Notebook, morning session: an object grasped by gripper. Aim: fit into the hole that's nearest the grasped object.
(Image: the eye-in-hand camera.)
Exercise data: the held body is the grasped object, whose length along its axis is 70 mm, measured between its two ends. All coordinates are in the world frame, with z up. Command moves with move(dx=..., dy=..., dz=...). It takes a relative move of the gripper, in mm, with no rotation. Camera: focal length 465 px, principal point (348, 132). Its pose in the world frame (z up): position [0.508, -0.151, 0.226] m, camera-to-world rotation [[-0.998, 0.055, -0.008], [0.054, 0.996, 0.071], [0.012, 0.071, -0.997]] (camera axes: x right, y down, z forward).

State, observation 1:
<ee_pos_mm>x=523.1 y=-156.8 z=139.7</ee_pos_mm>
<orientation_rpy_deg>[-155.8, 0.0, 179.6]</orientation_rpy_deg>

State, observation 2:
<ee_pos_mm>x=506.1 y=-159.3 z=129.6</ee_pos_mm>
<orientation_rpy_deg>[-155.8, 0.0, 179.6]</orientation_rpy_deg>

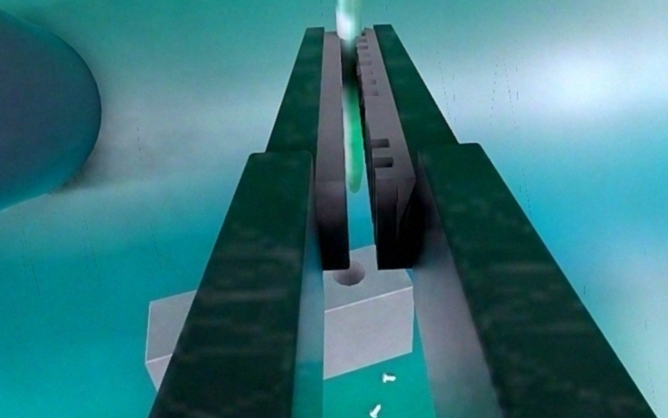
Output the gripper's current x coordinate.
506.1
